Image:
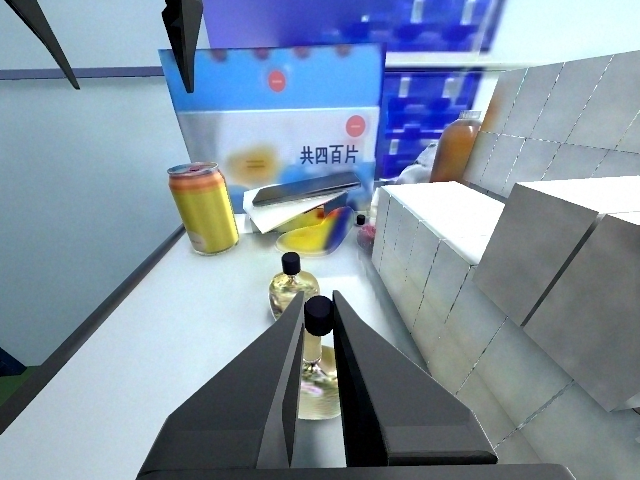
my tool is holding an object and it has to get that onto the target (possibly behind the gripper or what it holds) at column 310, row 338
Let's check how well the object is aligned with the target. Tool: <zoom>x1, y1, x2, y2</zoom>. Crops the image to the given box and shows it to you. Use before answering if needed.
<zoom>280, 270, 380, 370</zoom>
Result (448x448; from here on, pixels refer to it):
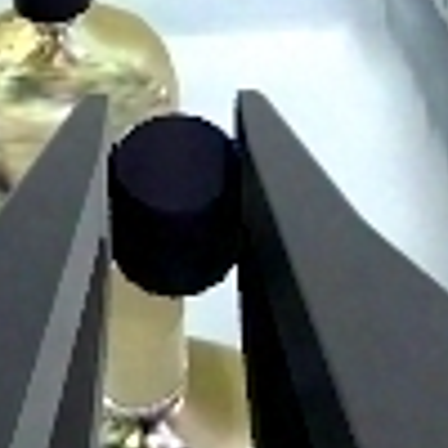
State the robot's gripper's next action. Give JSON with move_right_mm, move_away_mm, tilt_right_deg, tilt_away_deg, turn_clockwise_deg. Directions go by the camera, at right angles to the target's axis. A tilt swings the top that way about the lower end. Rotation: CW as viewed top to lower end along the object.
{"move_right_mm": -5.1, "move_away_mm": -1.6, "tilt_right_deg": -1, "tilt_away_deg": 1, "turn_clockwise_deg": 0}
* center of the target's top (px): [135, 304]
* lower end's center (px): [175, 241]
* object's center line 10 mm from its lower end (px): [175, 183]
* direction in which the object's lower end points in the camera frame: [0.00, 0.84, 0.55]
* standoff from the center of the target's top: 8.8 mm
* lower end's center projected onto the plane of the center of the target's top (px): [177, 289]
